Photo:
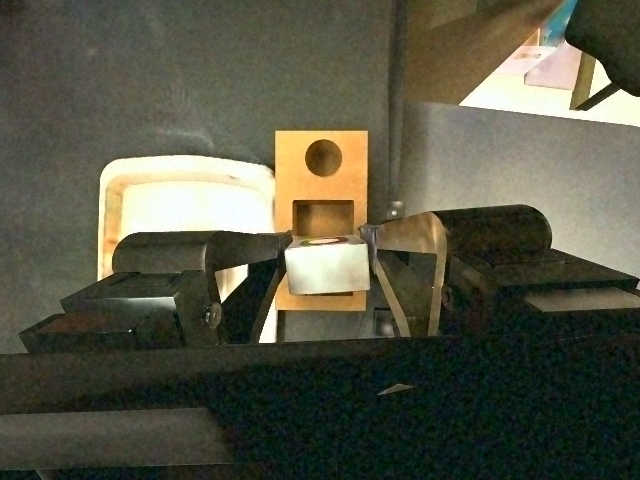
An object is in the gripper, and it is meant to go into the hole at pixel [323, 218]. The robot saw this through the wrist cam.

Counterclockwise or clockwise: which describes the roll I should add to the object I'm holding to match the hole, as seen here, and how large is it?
Clockwise, 5°.
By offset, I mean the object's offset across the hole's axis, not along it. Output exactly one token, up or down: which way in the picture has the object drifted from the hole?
down
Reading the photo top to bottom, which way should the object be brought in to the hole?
Toward the top
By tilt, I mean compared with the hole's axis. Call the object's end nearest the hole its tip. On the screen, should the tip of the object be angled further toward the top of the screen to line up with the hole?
No
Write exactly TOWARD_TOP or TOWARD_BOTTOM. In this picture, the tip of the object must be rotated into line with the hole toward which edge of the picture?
TOWARD_BOTTOM
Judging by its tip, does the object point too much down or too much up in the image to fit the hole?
up
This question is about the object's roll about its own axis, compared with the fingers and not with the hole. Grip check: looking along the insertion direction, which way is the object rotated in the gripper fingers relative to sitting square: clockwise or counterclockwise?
Counterclockwise
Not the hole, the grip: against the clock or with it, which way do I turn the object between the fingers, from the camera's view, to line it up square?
with
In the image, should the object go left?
Yes
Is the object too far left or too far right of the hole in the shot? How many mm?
Right, 2 mm
